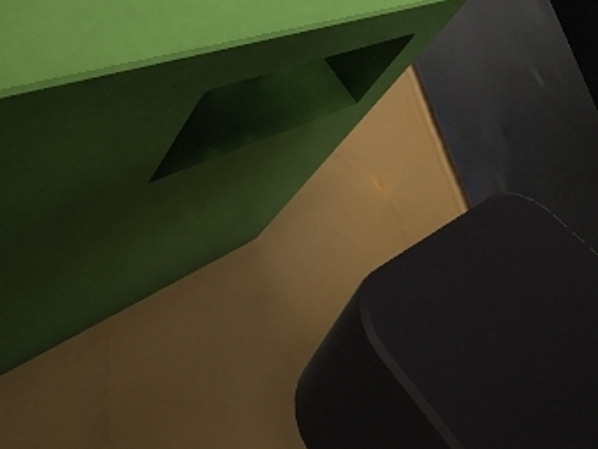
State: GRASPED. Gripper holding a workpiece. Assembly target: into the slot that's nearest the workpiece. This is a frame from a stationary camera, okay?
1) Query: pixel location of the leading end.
(408, 267)

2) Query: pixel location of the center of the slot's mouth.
(298, 98)

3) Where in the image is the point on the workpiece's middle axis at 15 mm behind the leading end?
(488, 354)

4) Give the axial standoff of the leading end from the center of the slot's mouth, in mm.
30.0

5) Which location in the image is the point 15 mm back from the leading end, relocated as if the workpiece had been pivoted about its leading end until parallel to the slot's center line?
(475, 364)

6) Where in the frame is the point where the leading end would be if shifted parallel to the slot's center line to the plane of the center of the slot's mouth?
(295, 104)

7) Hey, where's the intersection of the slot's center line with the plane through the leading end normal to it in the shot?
(413, 263)

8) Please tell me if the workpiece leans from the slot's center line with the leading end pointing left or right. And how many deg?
7.9° left

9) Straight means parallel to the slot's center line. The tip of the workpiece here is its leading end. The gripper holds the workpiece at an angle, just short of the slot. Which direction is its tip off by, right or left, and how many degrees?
Left, 7.9 degrees

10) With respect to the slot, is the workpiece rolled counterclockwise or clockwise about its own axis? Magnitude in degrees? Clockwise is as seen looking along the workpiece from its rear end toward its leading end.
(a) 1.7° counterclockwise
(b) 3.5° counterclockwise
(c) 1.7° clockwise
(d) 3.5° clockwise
c

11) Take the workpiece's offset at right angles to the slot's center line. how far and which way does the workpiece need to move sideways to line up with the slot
0.9 mm right

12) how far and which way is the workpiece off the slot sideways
0.9 mm left

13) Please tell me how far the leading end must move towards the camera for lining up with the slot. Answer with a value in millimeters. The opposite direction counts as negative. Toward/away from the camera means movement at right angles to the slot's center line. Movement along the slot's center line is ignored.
1.4

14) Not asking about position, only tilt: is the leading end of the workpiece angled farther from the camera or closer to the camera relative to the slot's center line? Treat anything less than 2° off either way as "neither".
Farther

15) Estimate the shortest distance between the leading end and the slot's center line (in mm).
1.7
